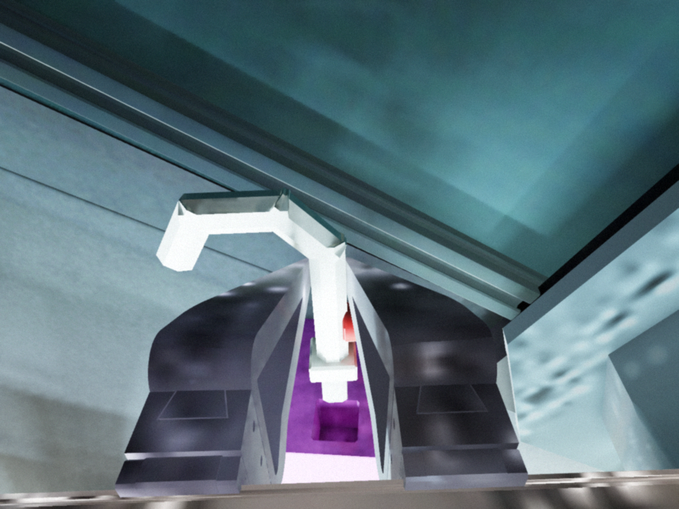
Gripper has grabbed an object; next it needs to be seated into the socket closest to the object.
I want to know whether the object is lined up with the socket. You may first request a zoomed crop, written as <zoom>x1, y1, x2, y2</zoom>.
<zoom>230, 250, 430, 450</zoom>
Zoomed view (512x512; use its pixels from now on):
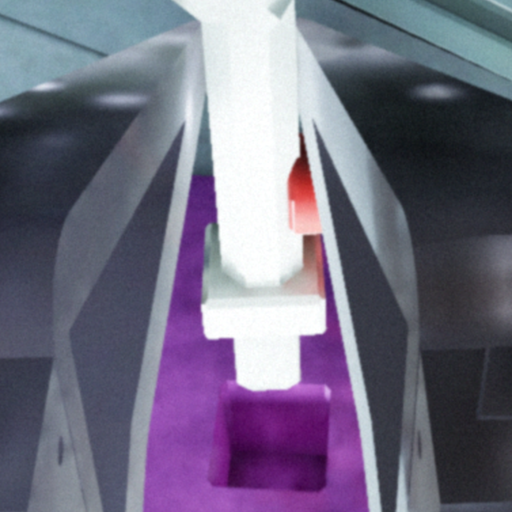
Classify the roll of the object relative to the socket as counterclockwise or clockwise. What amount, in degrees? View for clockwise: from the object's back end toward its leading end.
6 deg counterclockwise
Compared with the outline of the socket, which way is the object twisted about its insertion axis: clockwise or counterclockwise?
It's twisted counterclockwise.
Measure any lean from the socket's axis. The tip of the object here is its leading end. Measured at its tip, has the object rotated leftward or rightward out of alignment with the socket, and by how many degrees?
Leftward, 2°
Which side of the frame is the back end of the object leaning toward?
Right
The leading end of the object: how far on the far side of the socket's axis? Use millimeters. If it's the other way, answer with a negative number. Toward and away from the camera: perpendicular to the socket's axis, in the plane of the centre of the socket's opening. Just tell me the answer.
-0.4
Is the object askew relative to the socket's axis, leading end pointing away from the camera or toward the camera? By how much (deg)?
7 deg toward
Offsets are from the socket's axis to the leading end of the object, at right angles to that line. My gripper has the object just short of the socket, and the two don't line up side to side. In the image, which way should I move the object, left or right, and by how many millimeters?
Left, 0.8 mm
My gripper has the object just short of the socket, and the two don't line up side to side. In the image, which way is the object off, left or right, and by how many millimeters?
Right, 0.8 mm
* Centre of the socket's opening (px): [270, 433]
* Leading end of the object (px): [269, 375]
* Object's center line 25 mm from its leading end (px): [262, 262]
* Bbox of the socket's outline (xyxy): [206, 380, 330, 492]
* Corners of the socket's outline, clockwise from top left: [221, 380], [330, 385], [325, 492], [206, 486]
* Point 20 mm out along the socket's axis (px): [263, 366]
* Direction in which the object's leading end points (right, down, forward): [0.03, 0.86, 0.51]
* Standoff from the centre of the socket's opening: 18.0 mm
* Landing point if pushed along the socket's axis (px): [275, 435]
